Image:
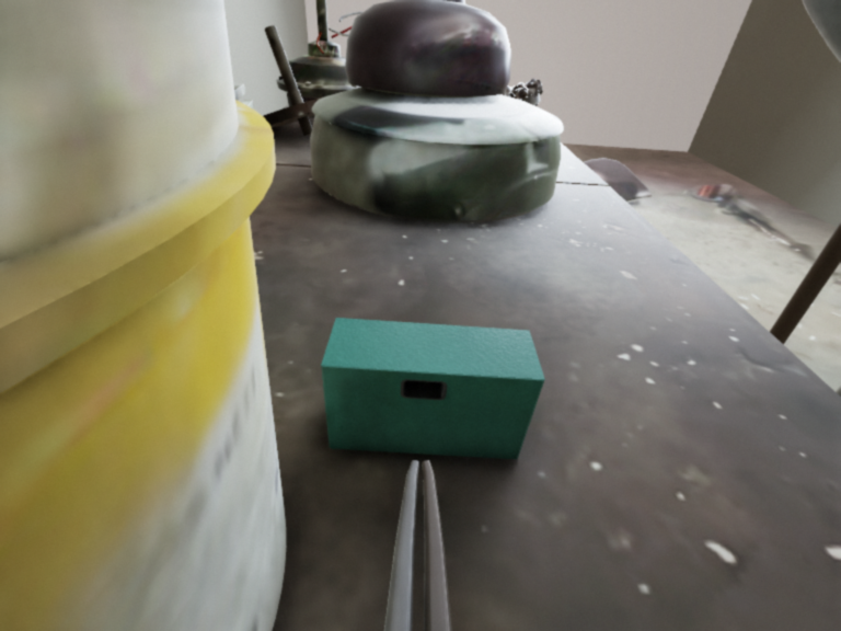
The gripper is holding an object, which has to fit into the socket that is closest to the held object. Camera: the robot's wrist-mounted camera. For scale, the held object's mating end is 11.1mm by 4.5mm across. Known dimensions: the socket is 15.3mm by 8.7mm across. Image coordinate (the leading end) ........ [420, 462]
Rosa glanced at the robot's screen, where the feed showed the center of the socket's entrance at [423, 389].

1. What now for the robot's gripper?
Roll the object 3° clockwise, as seen from its back end. Move the object 5 mm further from the camera. Then guide it straight in.
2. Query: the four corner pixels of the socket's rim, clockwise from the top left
[403, 380], [445, 383], [442, 399], [402, 396]
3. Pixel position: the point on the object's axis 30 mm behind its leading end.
[419, 571]
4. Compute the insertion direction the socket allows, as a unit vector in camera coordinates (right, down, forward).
[0.02, -0.59, 0.81]
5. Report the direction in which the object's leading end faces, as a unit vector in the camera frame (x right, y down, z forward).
[0.01, -0.60, 0.80]
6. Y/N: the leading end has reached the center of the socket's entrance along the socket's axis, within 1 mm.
no
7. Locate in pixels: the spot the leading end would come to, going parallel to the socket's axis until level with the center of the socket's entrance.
[422, 381]
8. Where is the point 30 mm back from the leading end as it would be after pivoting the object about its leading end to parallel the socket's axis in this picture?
[418, 570]
